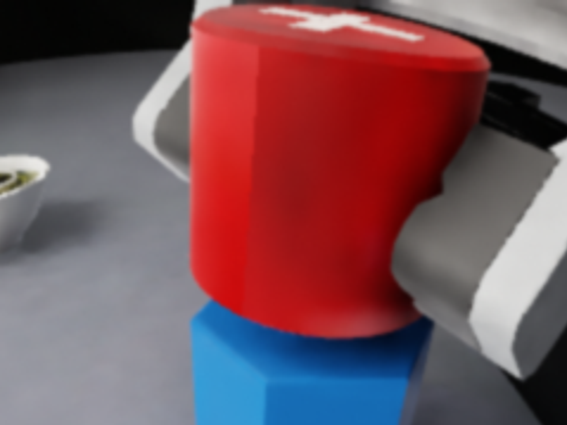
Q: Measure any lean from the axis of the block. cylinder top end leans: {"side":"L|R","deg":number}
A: {"side":"R","deg":3}
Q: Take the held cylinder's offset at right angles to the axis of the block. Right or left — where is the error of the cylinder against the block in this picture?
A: Left
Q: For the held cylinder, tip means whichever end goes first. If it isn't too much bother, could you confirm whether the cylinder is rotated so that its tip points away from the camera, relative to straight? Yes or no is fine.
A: Yes
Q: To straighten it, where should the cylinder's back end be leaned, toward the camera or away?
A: It should be leaned away from the camera.
